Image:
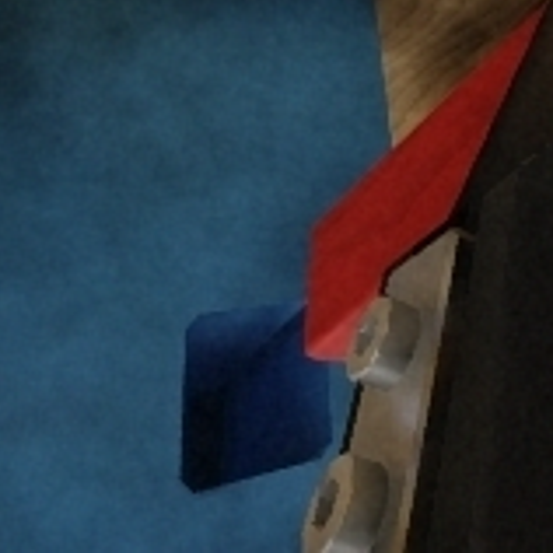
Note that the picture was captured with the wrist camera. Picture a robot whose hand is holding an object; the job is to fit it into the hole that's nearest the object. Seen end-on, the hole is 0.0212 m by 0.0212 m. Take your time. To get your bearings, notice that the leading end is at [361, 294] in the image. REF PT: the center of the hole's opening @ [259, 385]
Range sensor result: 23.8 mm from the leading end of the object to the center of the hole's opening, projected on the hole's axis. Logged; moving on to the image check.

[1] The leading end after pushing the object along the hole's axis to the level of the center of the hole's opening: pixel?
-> [282, 364]
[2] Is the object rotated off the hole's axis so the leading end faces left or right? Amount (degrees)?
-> left, 3°
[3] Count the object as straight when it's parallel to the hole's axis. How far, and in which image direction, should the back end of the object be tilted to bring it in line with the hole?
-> 3° to the left
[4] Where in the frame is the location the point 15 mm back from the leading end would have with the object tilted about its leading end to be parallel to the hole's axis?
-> [416, 245]
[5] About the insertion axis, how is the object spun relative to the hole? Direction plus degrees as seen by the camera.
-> CW 9°
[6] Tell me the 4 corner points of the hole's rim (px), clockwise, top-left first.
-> [185, 316], [323, 296], [333, 455], [179, 496]
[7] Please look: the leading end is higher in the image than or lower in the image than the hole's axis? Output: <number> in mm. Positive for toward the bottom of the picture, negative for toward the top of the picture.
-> -3.5
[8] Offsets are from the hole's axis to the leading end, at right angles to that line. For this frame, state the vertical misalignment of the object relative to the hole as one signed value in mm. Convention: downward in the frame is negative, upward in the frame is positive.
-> +3.5 mm
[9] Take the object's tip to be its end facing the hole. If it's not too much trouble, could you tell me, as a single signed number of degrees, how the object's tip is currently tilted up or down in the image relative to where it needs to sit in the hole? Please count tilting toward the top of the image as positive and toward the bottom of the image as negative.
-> -5°
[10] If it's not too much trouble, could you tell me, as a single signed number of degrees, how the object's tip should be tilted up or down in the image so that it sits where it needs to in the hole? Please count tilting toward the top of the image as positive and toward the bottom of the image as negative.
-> +5°
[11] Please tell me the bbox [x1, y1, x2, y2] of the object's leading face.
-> [297, 222, 417, 369]
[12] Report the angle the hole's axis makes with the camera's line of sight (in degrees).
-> 28°
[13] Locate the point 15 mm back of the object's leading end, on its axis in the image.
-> [423, 238]
